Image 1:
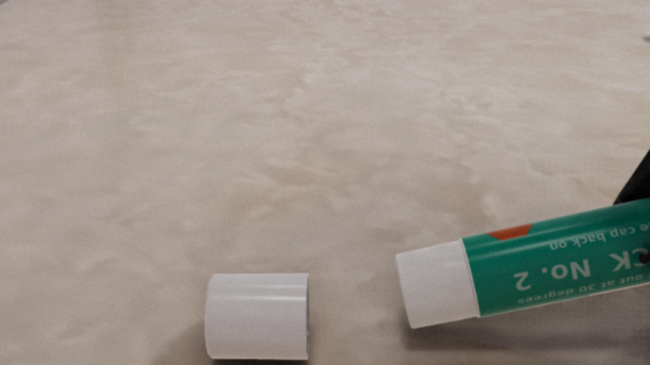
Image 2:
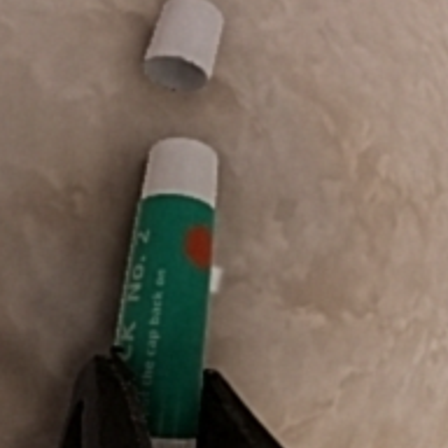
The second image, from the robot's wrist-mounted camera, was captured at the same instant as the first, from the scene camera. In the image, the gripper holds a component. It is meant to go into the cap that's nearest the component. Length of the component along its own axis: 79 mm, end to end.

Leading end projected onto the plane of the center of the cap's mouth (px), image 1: [308, 291]
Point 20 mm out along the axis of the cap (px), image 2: [157, 137]
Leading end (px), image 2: [183, 156]
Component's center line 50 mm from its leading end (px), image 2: [160, 349]
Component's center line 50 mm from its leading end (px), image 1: [617, 246]
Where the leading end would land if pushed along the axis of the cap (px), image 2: [202, 85]
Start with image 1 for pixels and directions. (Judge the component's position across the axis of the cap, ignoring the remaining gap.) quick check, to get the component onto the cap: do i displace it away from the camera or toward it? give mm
toward the camera, 6 mm
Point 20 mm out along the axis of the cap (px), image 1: [395, 316]
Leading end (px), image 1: [403, 291]
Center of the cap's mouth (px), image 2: [175, 74]
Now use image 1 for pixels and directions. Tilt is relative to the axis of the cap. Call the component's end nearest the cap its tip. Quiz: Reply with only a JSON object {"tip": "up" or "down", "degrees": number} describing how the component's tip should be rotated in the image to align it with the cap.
{"tip": "up", "degrees": 12}
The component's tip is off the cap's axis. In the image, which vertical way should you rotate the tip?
Up
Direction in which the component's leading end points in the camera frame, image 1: [-0.97, 0.22, 0.11]
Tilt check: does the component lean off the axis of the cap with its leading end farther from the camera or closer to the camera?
Farther
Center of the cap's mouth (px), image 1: [307, 316]
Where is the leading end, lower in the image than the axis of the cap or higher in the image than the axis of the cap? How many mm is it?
Higher, 6 mm
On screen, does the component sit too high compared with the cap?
Yes
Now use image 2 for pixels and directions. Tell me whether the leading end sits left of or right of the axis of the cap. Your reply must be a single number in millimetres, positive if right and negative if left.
8
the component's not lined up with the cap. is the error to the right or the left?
to the right
